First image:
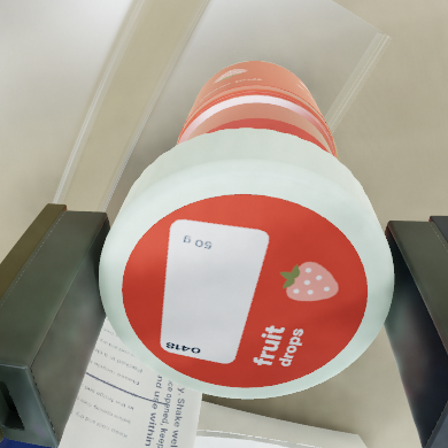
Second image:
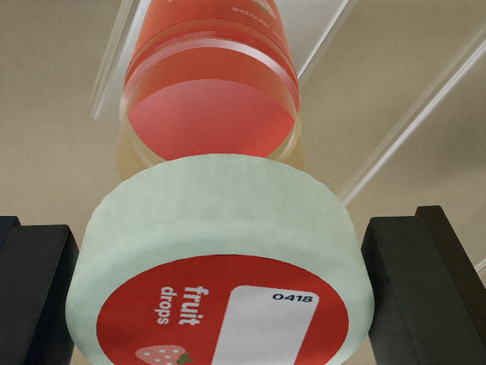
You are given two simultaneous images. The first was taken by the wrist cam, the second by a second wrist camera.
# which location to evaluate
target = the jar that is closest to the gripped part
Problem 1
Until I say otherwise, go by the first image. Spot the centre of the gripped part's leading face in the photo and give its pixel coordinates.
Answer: [247, 253]
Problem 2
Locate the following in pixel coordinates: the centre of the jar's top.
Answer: [256, 204]
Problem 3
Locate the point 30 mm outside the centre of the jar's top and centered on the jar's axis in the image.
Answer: [259, 267]
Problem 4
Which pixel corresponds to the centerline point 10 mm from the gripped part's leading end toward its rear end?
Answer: [246, 281]
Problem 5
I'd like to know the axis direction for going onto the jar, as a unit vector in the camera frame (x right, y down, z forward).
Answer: [0.00, -0.41, 0.91]
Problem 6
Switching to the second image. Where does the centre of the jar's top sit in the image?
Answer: [211, 164]
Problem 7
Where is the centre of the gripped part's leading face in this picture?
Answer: [221, 259]
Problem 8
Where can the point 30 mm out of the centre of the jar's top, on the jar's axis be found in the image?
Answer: [207, 256]
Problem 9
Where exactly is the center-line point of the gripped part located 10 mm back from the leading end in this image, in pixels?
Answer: [222, 299]
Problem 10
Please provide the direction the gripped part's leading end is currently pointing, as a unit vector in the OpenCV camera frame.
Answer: [-0.04, -0.64, 0.76]
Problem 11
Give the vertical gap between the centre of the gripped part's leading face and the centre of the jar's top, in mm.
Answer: 28.6 mm
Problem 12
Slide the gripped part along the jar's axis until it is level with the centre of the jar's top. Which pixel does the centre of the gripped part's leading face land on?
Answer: [222, 172]
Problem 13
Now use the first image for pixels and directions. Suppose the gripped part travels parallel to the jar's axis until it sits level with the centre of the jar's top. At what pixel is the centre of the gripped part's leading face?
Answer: [246, 195]
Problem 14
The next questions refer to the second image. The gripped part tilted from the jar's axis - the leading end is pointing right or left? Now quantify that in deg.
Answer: Left, 1°
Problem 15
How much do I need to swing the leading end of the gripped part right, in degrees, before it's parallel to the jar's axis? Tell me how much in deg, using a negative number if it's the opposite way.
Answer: 1
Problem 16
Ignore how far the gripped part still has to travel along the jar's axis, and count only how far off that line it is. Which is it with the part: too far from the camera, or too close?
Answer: Too far from the camera, 2.4 mm.
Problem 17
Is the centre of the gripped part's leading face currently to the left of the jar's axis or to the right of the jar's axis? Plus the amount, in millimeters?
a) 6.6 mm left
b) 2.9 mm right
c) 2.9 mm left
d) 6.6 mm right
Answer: b
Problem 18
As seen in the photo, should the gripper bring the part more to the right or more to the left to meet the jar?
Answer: It should bring it more to the left.
